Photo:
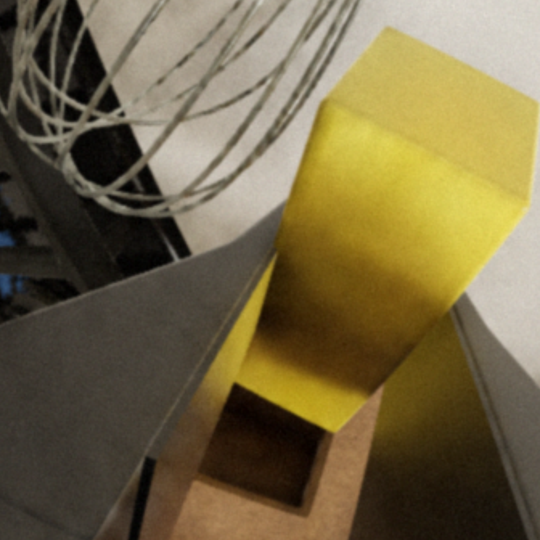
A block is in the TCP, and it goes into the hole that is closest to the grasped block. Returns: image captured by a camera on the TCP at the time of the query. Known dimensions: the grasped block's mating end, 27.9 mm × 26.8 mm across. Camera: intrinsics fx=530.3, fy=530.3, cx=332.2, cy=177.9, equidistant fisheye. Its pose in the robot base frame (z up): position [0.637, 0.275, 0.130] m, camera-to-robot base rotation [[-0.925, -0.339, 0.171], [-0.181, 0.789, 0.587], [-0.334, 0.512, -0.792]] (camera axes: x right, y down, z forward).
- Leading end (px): (304, 364)
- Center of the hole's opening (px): (260, 439)
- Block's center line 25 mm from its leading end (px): (332, 315)
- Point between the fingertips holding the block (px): (359, 253)
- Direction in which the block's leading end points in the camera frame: [-0.28, 0.68, 0.67]
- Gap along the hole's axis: 22.3 mm
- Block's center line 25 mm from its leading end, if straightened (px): (321, 301)
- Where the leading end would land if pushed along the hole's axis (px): (293, 406)

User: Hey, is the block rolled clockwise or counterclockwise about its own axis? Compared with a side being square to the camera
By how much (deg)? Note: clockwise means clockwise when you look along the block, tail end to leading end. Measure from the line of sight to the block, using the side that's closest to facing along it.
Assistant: 3° counterclockwise

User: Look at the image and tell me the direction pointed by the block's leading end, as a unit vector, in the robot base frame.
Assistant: [0.14, 0.99, -0.09]

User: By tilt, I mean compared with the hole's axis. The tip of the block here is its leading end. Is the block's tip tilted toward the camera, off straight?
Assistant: No.

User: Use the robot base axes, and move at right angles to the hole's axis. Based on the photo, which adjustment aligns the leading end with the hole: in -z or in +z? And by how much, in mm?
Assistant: 13.4 mm +z

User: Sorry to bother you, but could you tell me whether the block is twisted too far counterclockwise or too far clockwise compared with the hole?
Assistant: Clockwise

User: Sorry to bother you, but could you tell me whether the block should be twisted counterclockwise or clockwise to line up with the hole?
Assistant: Counterclockwise

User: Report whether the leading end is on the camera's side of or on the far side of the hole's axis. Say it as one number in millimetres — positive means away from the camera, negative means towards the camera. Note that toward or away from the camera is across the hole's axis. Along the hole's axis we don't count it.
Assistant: 12.3

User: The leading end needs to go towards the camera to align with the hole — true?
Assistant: Yes

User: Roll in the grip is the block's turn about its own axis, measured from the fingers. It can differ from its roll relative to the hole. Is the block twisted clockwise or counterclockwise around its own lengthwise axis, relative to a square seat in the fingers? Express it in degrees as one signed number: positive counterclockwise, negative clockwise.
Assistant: -10

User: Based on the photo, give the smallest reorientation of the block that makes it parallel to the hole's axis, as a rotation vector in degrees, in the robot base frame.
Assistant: [5, 0, 8]

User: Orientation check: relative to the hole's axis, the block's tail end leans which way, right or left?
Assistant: Right

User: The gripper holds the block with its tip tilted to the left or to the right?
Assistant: The tip is tilted to the left.

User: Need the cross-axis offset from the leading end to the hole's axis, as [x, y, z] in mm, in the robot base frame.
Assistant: [3.9, 0.0, 13.4]
